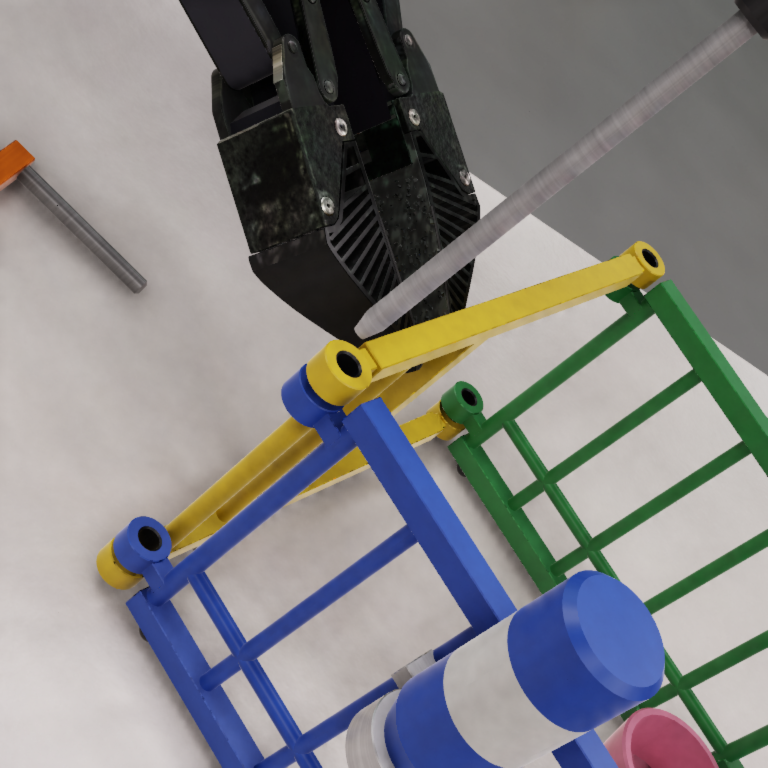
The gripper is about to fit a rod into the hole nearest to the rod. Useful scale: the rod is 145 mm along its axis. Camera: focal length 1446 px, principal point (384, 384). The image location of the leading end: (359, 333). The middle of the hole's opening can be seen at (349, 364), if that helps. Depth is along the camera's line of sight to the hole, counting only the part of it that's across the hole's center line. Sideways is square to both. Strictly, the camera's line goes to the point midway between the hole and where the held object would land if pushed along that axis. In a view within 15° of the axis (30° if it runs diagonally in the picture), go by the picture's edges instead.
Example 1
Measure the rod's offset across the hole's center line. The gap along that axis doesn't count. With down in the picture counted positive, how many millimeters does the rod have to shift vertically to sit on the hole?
3.8 mm

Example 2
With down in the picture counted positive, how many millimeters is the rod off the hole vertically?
-3.8 mm

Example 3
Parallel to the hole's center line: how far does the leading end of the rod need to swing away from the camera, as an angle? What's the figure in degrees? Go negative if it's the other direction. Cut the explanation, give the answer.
16

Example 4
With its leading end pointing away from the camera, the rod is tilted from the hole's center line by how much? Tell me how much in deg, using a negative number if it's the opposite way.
-16
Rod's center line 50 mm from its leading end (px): (524, 200)
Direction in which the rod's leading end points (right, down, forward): [-0.74, 0.58, 0.35]
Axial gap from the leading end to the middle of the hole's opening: 0.0076 m
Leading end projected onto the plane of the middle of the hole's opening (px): (340, 350)
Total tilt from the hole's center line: 16 deg
